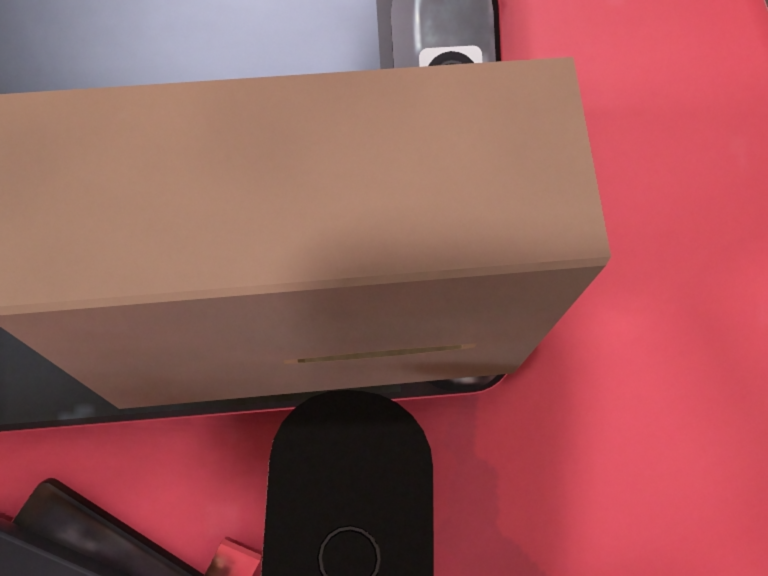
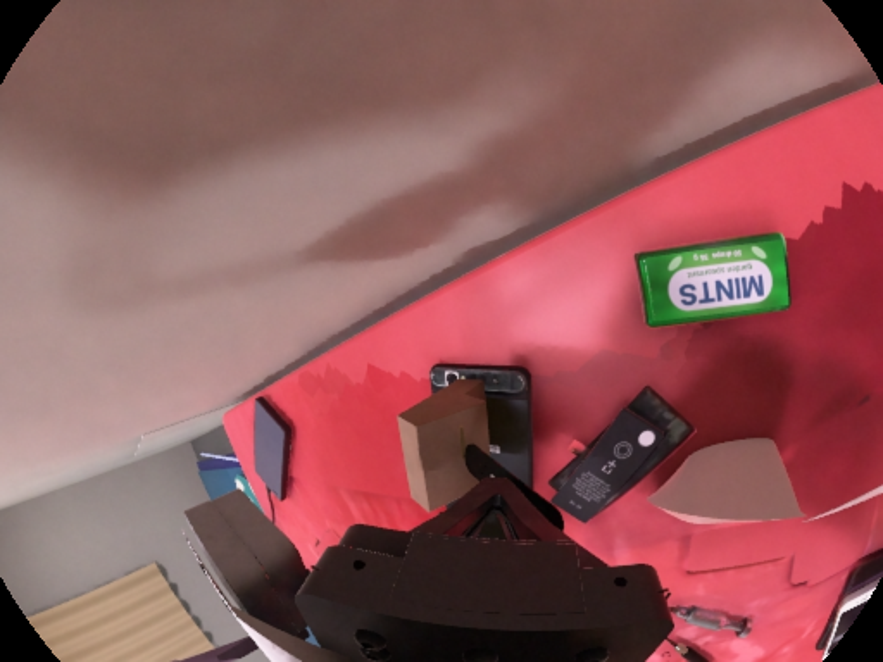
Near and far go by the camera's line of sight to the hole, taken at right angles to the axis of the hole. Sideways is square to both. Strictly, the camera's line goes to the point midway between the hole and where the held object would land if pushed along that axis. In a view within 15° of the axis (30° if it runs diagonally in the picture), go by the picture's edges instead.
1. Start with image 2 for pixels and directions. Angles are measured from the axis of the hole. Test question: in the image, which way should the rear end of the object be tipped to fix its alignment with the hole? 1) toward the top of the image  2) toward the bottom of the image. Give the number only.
1

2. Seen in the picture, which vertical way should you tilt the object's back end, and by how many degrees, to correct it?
Up, 9°

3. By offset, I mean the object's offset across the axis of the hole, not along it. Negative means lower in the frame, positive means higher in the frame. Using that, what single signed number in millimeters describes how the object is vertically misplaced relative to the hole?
-4 mm

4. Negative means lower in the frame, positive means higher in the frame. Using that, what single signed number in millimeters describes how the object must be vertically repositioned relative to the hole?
+4 mm

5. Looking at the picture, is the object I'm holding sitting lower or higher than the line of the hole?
lower
